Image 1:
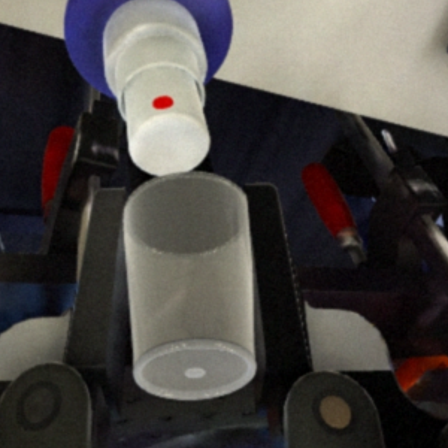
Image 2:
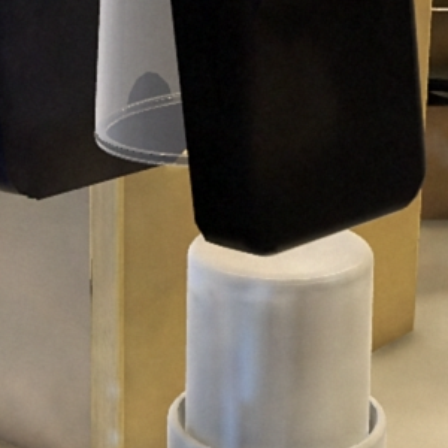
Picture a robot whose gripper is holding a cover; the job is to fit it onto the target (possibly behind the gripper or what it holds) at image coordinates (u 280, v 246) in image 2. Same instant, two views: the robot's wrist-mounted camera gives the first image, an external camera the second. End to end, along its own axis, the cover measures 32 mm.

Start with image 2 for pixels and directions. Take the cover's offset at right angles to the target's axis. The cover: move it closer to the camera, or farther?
Farther
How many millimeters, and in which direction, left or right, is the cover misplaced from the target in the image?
4.0 mm, left
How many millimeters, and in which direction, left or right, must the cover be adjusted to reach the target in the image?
4.0 mm, right
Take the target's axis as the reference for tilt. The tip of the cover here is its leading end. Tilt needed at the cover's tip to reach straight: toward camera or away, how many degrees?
Away, 3.7°
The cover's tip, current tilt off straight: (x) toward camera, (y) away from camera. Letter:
x
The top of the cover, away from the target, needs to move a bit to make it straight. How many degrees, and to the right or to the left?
4.5° to the right
